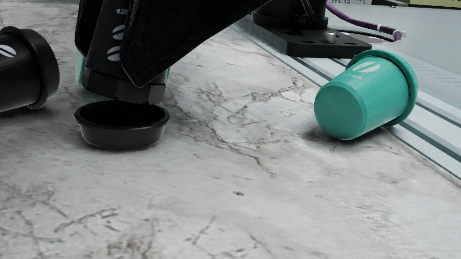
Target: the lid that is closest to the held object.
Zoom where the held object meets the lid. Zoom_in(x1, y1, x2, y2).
zoom_in(40, 40, 200, 200)
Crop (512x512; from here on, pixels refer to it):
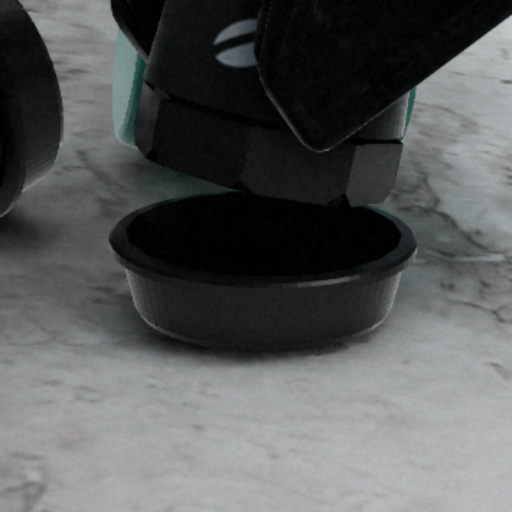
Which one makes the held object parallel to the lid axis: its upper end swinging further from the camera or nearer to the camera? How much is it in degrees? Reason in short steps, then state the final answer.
If it were straight, the held object would be seen about 74° from end-on
It's seen about 80° from end-on
Its upper end leans 80 - 74 = 6° further from the camera, so its leading end points nearer to the camera
=> Nearer, 6 deg
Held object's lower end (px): (261,171)
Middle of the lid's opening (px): (266,231)
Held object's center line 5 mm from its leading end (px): (269,130)
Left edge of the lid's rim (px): (126,229)
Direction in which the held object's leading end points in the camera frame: [-0.25, 0.95, 0.20]
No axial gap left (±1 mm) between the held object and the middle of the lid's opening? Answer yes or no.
No
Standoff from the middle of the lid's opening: 7.6 mm
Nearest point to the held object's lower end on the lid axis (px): (266,171)
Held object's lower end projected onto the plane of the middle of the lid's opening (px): (260,231)
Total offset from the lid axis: 0.6 mm
